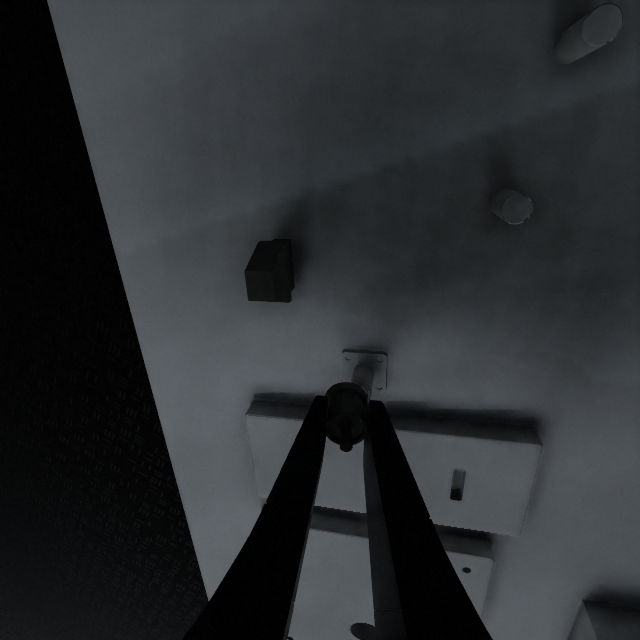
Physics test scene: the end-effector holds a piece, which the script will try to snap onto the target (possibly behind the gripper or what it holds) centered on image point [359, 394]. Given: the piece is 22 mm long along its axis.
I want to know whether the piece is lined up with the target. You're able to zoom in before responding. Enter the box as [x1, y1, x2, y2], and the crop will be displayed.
[280, 330, 410, 460]
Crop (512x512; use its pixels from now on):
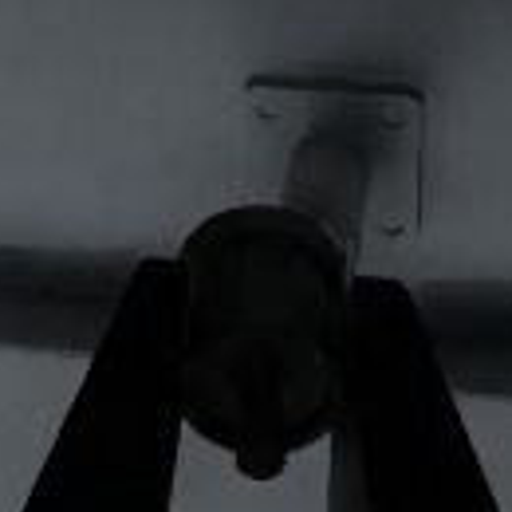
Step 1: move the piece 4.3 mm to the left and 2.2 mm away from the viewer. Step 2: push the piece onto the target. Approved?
Not yet. That move goes the wrong way. Swing the piece's back end 9 degrees to the left, pivoting on its leading end. Move the piece 4.3 mm to the right and 2.2 mm away from the viewer. Then push it straight on.
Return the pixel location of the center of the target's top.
(313, 254)
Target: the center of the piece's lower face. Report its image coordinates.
(259, 271)
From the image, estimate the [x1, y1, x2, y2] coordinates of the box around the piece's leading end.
[175, 201, 343, 336]
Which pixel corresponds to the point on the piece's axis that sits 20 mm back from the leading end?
(260, 441)
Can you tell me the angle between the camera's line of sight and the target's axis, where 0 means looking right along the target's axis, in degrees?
36 degrees
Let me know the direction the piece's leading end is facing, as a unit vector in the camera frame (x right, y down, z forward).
[0.06, -0.44, 0.89]
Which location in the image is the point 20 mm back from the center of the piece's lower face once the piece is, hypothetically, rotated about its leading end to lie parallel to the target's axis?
(219, 430)
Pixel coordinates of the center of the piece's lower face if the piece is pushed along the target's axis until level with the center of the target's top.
(271, 223)
